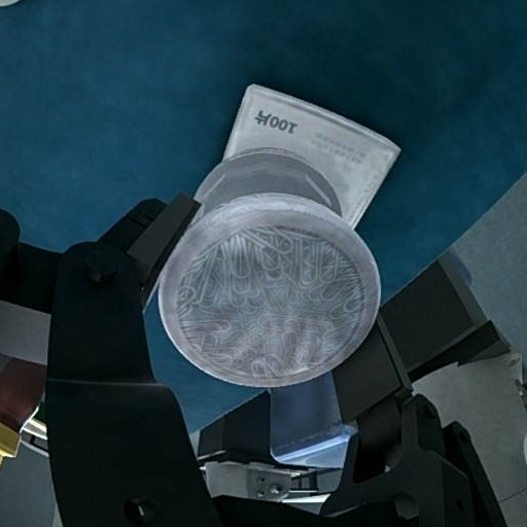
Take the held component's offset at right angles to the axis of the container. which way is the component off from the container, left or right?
right
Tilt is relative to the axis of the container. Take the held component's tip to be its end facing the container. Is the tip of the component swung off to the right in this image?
No.
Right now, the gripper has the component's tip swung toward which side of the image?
Left
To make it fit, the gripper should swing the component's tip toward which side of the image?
Right
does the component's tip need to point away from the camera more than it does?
no
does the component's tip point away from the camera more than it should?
yes
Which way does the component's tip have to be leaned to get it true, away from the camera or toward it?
Toward
